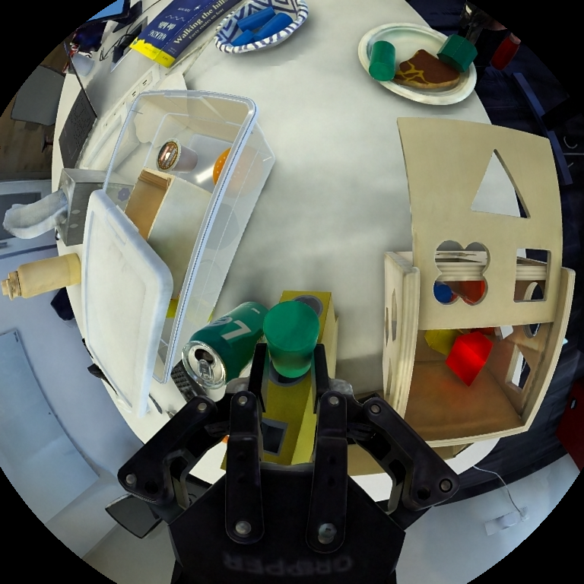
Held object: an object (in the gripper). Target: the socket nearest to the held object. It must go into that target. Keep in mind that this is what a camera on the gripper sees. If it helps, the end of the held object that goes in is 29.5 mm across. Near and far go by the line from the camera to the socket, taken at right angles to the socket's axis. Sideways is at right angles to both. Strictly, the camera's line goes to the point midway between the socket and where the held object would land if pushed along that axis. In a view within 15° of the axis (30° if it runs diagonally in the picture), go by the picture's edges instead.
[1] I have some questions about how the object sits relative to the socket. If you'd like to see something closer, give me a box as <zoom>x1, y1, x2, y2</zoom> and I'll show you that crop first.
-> <zoom>240, 290, 360, 410</zoom>
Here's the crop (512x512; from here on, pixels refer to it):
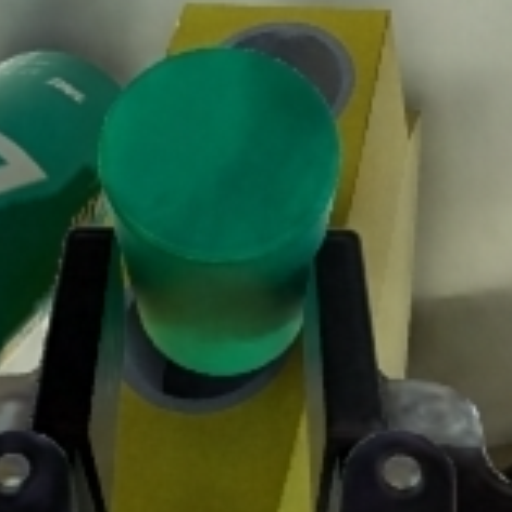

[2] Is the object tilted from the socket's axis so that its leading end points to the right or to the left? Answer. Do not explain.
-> left

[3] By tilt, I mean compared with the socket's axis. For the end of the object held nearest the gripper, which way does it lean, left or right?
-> right

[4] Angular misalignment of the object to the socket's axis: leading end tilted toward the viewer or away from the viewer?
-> away

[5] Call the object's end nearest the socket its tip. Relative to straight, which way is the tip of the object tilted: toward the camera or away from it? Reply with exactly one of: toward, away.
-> away
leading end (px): (222, 295)
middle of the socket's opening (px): (203, 323)
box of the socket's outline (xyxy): [123, 253, 285, 399]
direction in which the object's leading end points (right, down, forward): [0.01, 0.56, 0.83]
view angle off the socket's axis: 29°
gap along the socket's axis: 10 mm
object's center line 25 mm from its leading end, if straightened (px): (187, 221)
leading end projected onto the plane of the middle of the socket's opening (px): (234, 318)
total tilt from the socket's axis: 16°
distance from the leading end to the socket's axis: 6 mm
